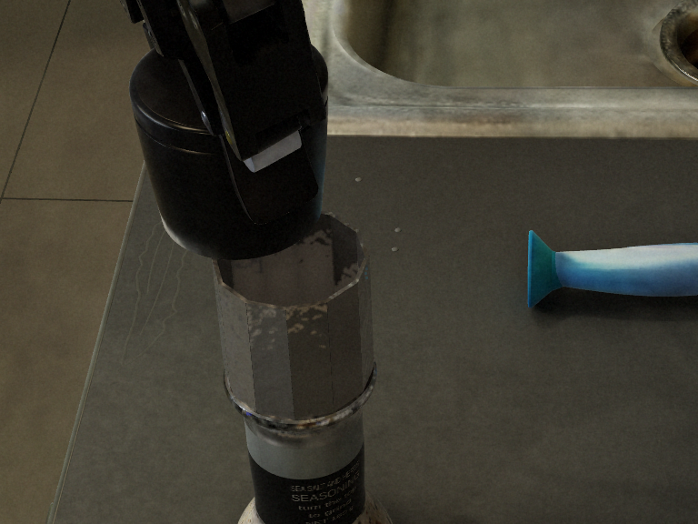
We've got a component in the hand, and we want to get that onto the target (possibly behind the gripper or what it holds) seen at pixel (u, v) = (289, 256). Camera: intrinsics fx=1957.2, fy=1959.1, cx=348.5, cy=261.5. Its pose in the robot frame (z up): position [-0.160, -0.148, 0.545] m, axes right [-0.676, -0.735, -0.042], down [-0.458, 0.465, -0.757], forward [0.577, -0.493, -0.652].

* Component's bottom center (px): (242, 211)
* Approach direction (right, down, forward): [0.04, 0.76, 0.65]
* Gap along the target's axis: 12.0 mm
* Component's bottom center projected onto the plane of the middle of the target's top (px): (245, 240)
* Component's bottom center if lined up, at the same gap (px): (287, 226)

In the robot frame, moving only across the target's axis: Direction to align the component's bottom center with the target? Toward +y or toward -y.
-y

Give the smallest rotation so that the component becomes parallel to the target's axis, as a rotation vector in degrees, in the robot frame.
[0, 0, 0]

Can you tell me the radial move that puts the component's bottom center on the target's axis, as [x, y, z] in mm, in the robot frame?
[-16.0, -4.9, 0.0]

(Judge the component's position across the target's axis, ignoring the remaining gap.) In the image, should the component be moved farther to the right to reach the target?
Yes

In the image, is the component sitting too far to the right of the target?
No

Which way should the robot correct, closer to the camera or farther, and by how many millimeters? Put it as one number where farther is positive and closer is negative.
-9.8 mm

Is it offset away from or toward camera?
Away

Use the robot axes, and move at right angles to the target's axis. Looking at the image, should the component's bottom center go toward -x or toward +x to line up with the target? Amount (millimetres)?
-x, 16.0 mm

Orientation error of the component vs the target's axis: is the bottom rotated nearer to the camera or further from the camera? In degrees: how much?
Nearer, 1°
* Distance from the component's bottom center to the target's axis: 16.8 mm
